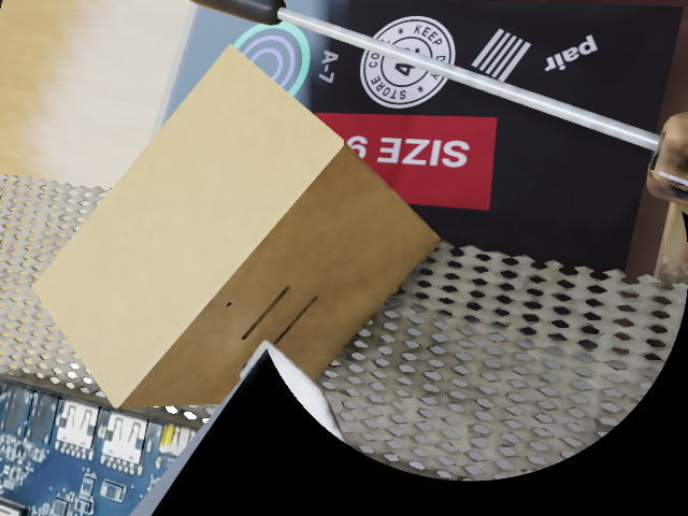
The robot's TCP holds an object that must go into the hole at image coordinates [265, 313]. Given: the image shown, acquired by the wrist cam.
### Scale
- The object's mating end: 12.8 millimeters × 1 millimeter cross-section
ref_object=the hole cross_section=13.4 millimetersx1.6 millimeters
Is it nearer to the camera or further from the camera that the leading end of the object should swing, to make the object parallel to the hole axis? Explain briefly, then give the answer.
If it were straight, the object would be seen about 67° from end-on
It's seen about 59° from end-on
Its tail end leans 67 - 59 = 8° nearer to the camera, so its leading end points further from the camera
Final answer: Nearer
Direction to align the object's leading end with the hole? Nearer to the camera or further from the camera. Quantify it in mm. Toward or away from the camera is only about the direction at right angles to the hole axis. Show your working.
Leading end at (250, 354), hole at (265, 313)
Gap along the axis ≈ 1.3 mm
Pushed straight in, it lands at (246, 349)
Its miss has a component of 14.8 px further from the camera
Scale that way ≈ 2.19 px/mm
Offset = 14.8 / 2.19 = 6.8 mm
Final answer: Nearer, 6.8 mm
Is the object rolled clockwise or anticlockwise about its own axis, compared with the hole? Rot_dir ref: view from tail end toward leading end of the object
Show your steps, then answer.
Across its leading end, its midline runs from (238, 373) to (262, 334)
Matched to the hole, that would run from (234, 373) to (266, 335)
So it's rolled about 14° anticlockwise
Final answer: Anticlockwise
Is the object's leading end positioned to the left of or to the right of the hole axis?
Left
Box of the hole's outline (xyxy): [240, 285, 291, 340]
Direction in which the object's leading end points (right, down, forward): [-0.63, -0.58, 0.52]
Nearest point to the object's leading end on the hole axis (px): (269, 318)
